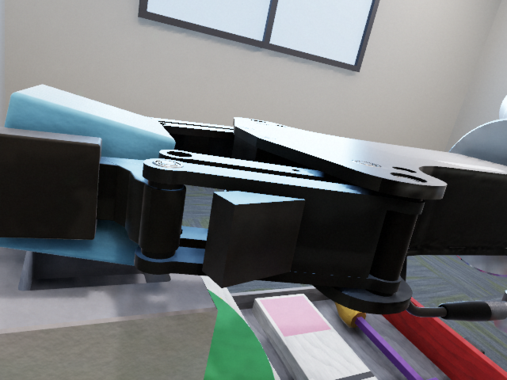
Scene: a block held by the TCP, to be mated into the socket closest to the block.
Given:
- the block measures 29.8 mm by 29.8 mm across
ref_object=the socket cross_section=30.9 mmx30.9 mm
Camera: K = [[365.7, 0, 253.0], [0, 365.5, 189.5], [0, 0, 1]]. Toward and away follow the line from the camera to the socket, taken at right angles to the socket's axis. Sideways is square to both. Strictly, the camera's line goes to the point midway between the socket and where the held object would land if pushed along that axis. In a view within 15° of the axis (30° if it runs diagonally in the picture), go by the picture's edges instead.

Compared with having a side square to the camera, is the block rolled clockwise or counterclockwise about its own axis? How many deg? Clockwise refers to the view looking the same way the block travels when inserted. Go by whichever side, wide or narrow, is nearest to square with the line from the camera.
counterclockwise, 1 deg
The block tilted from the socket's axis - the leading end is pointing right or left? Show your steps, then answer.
Leading end at [71, 228]
20 mm back along its center line: [91, 150]
If it were straight, that would be at [75, 148]
The difference has a component of 16.3 px right
At about 4.87 px/mm, that's 16.3 / 4.87 = 3.3 mm
Its upper end leans asin(3.3 / 20) = 9° that way, so its leading end points left
So: left
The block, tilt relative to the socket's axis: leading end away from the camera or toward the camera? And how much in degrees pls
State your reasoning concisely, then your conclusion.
Leading end at [71, 228]
20 mm back along its center line: [91, 150]
If it were straight, that would be at [75, 148]
The difference has a component of 1.4 px away from the camera
At about 1.2 px/mm, that's 1.4 / 1.2 = 1.2 mm
Its upper end leans asin(1.2 / 20) = 3° that way, so its leading end points toward the camera
So: toward, 3 deg
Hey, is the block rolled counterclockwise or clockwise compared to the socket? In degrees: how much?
clockwise, 4 deg
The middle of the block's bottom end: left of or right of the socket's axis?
left
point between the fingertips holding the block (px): [35, 160]
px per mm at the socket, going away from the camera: 2.0
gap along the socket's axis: 5.7 mm
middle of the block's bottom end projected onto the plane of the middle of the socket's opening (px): [69, 249]
